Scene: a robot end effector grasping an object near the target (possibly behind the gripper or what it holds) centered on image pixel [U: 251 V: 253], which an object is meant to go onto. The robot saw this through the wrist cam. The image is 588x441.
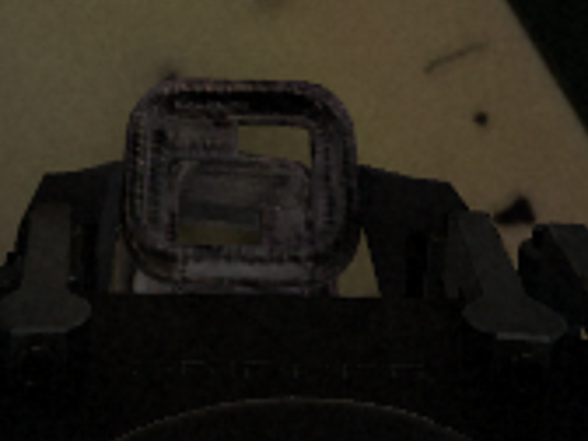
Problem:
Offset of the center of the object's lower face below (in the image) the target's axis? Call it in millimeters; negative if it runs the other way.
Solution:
-10
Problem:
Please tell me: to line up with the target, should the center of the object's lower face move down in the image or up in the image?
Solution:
Down
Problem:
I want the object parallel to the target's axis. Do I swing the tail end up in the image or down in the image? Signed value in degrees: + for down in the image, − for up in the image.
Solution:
+2
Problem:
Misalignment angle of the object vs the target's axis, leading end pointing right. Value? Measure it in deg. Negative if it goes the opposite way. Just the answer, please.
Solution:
+16
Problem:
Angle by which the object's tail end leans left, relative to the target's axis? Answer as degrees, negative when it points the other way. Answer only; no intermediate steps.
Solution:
+16
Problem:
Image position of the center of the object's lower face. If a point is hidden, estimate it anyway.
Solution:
(239, 189)
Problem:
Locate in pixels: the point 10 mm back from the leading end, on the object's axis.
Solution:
(241, 168)
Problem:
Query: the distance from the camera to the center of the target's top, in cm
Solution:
24.1 cm
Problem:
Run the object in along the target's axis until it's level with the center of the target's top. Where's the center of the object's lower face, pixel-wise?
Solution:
(224, 207)
